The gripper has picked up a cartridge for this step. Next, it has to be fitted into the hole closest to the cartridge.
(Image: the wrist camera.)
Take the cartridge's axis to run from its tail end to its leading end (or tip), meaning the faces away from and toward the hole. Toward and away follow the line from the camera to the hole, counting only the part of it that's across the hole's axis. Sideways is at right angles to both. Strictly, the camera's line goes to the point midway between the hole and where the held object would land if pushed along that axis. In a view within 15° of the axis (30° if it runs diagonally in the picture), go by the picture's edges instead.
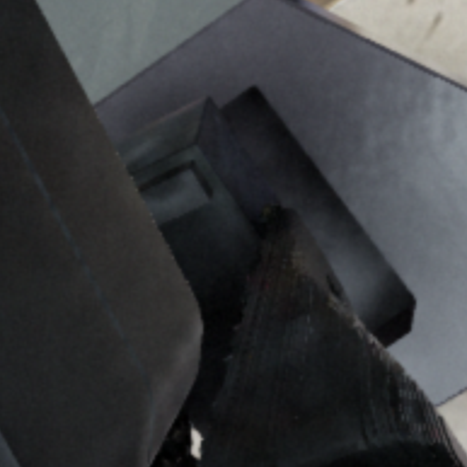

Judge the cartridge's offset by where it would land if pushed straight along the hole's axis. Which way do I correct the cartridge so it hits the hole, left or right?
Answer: right

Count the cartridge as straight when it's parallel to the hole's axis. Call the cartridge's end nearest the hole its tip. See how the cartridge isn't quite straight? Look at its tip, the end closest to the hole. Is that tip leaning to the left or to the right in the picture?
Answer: Left

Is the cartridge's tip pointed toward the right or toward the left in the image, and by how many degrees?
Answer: Toward the left, 13°

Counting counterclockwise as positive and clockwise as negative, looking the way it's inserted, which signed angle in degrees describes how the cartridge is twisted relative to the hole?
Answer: -8°

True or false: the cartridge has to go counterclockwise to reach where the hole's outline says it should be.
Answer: True.

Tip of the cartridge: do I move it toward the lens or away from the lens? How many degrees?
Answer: Away from the lens, 10°
